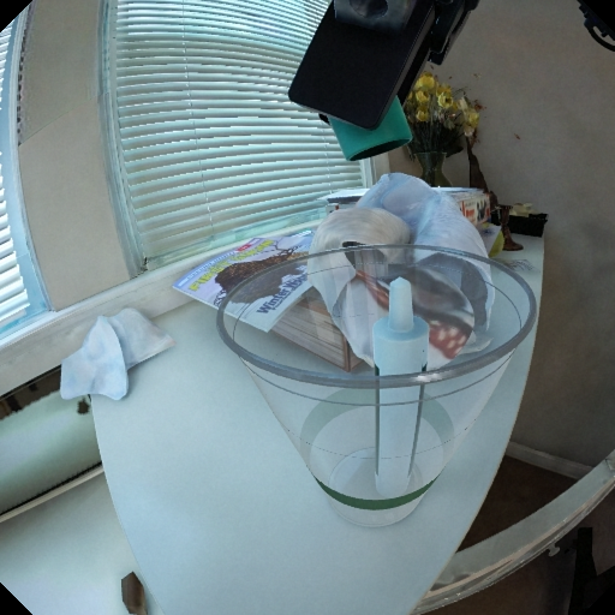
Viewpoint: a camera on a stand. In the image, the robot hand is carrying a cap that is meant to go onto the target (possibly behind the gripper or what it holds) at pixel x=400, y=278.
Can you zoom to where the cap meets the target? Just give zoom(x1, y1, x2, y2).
zoom(270, 110, 490, 330)
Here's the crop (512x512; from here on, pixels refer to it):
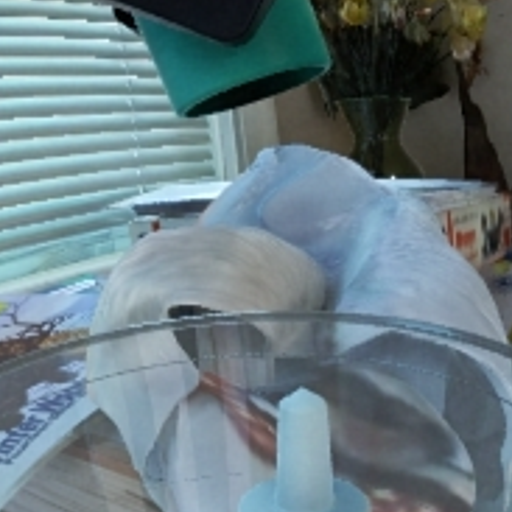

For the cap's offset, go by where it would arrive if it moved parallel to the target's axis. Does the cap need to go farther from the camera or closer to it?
Farther from the camera, by 3.1 mm.

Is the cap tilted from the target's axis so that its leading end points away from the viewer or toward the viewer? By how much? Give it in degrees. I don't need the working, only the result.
4.8 degrees toward

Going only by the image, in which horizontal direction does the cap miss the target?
Leftward

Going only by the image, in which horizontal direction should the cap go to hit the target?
Rightward

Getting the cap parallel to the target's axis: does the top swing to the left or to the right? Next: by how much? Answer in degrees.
12.7 degrees right

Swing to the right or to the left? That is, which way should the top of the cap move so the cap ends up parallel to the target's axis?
Right

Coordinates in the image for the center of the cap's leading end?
(255, 94)

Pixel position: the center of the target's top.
(302, 392)

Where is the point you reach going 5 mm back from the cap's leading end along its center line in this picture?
(239, 53)

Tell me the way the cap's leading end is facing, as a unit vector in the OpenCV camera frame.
[0.32, 0.91, 0.25]

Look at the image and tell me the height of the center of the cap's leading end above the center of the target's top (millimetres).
35.9

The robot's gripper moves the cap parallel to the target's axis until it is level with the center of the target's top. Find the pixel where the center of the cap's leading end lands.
(280, 401)

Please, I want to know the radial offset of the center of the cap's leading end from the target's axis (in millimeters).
4.1
